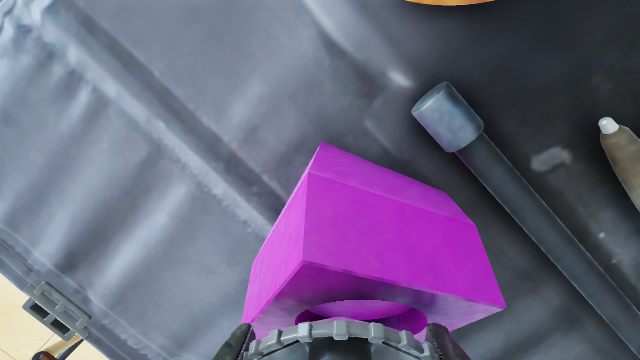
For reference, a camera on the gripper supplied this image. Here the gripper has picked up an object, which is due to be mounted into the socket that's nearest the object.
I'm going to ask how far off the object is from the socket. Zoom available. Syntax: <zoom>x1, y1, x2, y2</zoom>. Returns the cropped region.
<zoom>150, 70, 440, 360</zoom>
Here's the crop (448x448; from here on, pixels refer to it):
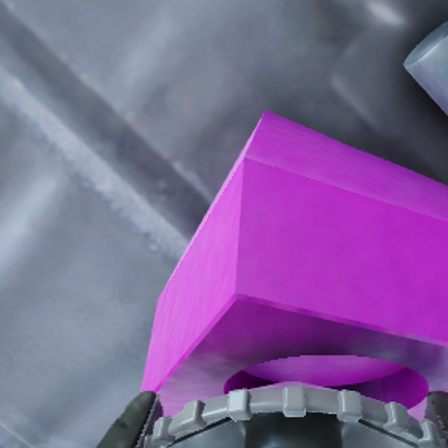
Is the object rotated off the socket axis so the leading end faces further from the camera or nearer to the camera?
Further
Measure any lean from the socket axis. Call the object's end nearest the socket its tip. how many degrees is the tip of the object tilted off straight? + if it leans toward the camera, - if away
-8°
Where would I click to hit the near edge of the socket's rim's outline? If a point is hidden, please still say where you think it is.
(325, 354)
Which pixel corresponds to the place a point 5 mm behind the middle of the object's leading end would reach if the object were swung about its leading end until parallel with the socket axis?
(293, 422)
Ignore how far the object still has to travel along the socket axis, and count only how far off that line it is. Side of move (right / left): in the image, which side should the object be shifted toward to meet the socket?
Right
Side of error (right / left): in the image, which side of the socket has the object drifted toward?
Left
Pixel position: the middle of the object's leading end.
(292, 395)
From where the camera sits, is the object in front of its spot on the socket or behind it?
in front
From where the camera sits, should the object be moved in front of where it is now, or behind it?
behind
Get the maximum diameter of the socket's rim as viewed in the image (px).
206 px
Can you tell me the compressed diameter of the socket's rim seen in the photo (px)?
69 px
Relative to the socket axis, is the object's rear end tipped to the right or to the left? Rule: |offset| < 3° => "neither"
neither
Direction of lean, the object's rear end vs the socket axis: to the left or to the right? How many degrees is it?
0°
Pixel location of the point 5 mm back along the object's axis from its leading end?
(293, 421)
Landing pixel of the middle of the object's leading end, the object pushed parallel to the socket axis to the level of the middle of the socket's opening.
(292, 379)
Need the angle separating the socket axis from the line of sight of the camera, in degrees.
72°
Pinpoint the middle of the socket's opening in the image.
(324, 394)
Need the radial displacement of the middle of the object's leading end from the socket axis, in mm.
12 mm
